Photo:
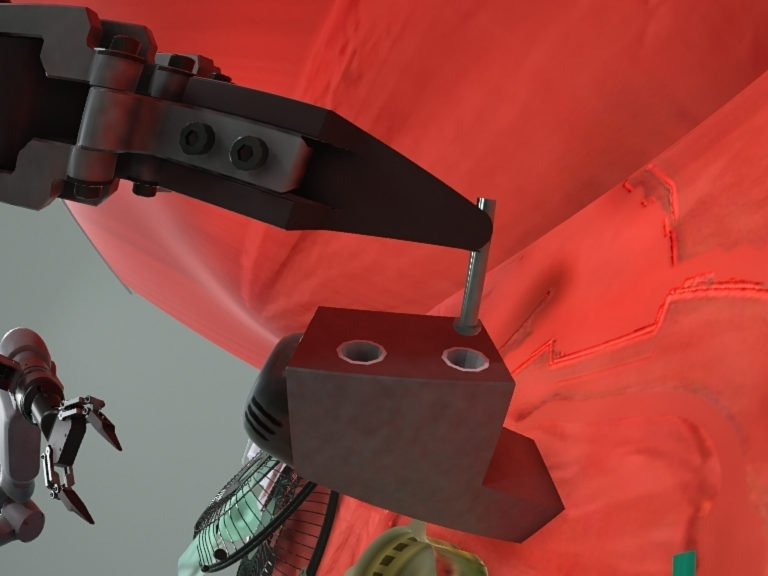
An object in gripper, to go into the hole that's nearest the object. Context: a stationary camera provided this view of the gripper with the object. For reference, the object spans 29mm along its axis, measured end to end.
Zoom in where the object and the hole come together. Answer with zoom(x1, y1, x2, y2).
zoom(360, 240, 540, 420)
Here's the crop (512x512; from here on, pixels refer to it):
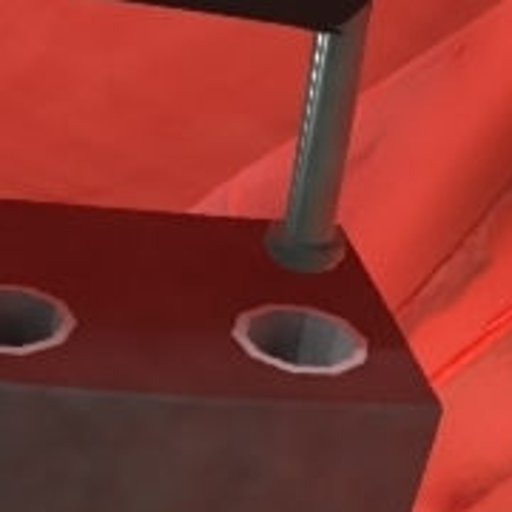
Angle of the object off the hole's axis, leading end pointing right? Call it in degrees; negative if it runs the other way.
0
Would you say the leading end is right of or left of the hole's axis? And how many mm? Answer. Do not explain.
1 mm left
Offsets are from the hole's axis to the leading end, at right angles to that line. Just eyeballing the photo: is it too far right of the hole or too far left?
It's too far left.
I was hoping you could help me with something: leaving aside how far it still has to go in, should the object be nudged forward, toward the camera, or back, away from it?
back
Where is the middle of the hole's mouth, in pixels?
[300, 337]
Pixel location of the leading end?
[302, 262]
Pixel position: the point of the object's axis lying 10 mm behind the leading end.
[324, 139]
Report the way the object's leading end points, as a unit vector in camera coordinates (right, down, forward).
[-0.08, 0.94, 0.33]
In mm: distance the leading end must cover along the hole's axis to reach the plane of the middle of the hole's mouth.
9 mm
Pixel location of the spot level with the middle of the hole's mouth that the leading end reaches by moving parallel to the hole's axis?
[283, 358]
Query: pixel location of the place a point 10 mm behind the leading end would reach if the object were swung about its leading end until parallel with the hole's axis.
[324, 138]
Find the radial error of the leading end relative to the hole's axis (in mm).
4
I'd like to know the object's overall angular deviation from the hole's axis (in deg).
1
